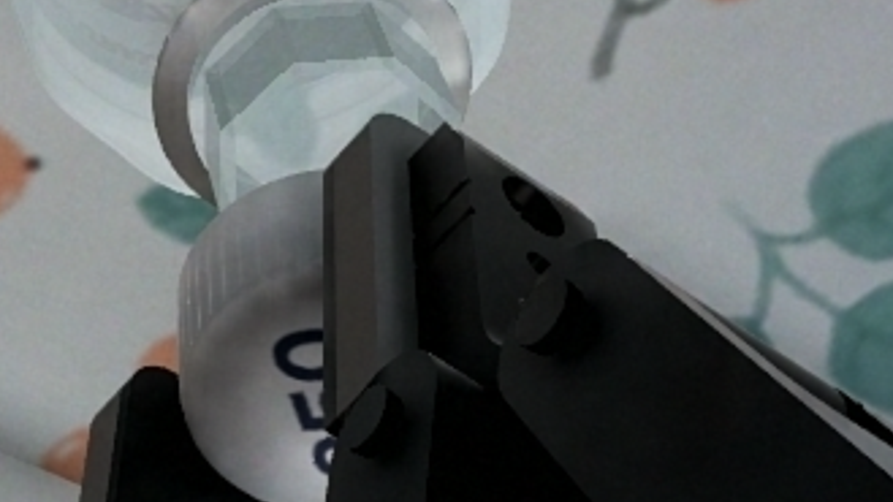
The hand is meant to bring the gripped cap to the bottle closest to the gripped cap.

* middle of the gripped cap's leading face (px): [334, 297]
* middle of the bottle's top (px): [340, 166]
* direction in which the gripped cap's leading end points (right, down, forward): [-0.03, -0.49, 0.87]
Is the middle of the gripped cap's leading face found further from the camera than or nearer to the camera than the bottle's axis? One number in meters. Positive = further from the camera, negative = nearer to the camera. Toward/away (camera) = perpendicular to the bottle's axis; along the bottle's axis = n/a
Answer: 0.010
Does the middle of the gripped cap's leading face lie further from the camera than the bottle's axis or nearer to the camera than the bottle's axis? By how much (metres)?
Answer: further, 0.010 m
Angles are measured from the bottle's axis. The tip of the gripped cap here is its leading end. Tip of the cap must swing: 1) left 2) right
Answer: 1
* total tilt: 6°
